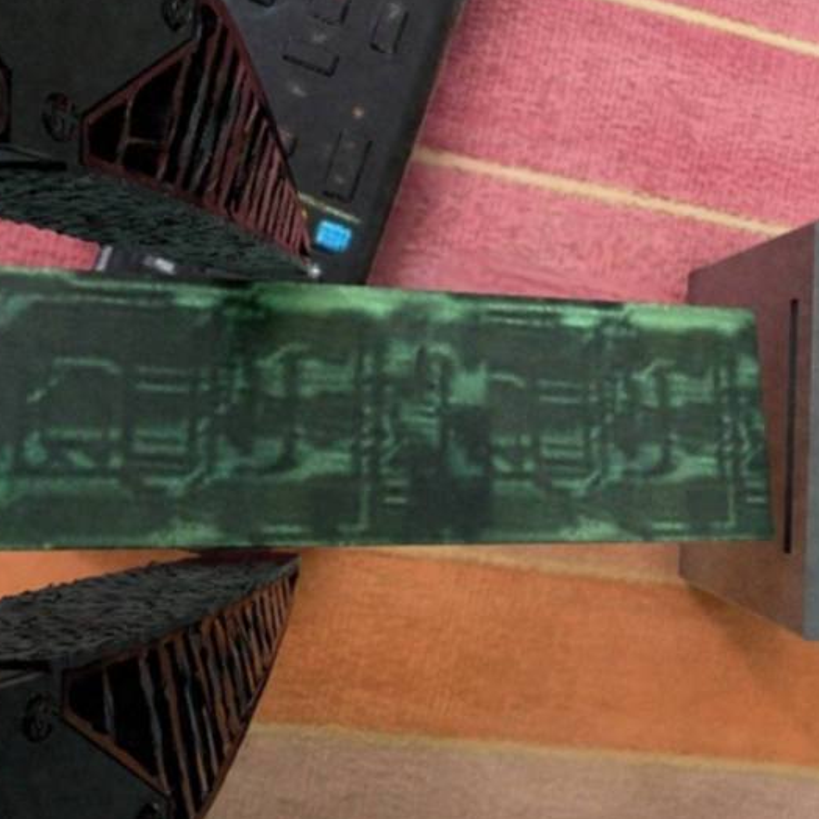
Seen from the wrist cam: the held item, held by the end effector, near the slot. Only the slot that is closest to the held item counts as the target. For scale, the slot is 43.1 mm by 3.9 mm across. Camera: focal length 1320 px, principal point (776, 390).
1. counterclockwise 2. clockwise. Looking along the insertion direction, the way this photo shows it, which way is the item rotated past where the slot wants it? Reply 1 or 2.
1
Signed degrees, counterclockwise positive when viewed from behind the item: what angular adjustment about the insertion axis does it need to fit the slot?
-17
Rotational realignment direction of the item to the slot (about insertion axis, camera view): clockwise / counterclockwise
clockwise
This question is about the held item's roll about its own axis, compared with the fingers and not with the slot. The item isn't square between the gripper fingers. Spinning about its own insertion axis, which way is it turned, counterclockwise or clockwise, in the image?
counterclockwise
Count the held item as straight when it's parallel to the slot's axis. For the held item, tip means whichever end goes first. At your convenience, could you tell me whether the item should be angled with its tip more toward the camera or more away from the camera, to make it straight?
Toward
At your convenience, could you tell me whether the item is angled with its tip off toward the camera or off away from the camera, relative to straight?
Away
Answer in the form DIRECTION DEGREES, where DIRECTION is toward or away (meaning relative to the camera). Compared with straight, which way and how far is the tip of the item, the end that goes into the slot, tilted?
away 5
